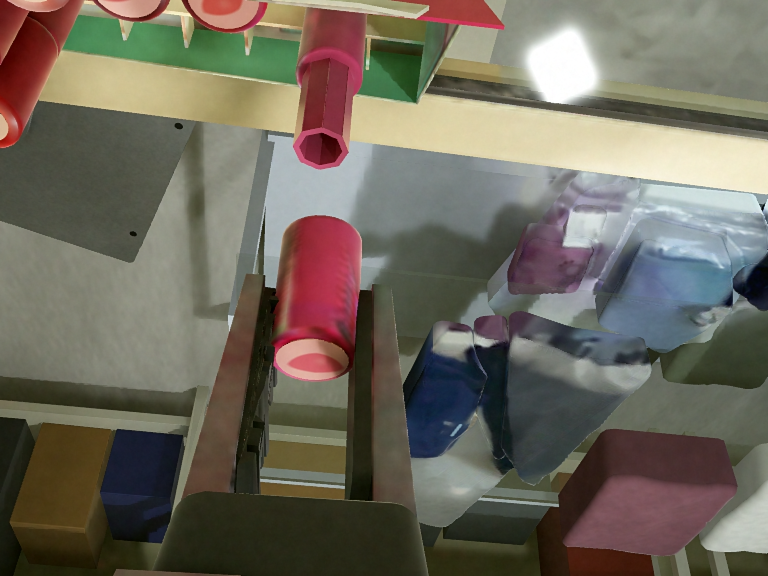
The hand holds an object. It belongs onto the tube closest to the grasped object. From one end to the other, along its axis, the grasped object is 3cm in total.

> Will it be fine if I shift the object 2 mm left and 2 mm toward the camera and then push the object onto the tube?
Yes. It's already straight, so go ahead.
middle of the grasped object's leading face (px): [322, 241]
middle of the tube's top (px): [320, 149]
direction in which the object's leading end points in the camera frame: [0.02, -0.78, 0.62]
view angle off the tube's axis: 41.3°
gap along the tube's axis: 27 mm
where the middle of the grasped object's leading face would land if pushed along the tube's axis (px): [330, 156]
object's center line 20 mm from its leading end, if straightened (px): [314, 316]
